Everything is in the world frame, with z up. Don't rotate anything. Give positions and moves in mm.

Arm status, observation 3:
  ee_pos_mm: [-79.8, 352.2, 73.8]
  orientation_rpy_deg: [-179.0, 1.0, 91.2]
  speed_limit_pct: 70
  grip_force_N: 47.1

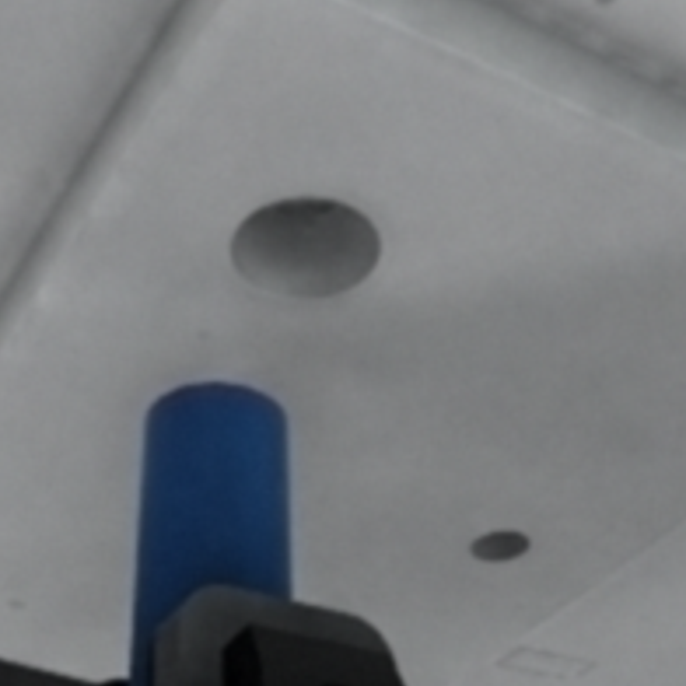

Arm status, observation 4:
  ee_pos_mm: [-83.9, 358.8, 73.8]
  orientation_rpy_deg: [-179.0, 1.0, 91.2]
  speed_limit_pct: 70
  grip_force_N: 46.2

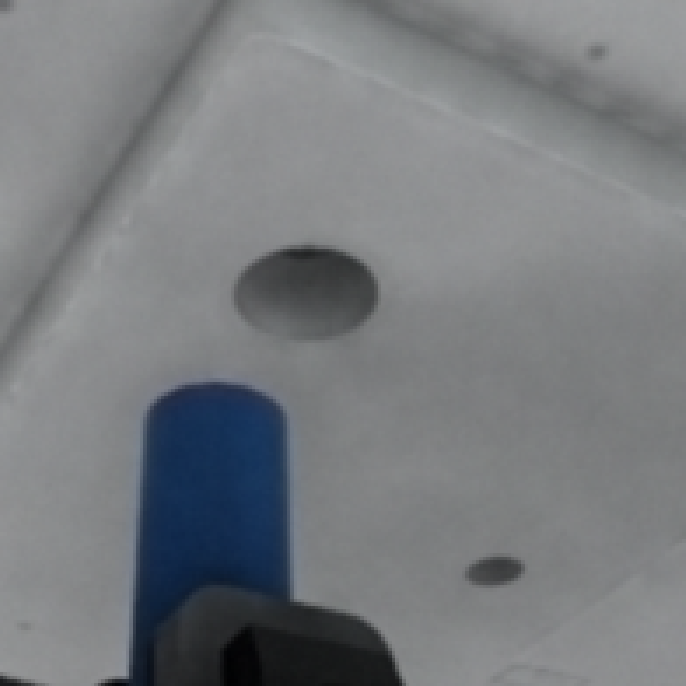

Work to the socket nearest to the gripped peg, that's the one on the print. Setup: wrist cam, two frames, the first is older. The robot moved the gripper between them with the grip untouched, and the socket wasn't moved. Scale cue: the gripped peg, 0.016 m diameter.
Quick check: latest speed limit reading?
70%
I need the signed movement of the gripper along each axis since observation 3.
[-4.1, 6.6, 0.0]
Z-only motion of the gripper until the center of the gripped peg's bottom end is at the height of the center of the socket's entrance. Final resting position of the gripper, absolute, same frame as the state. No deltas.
[-83.9, 358.8, 57.0]
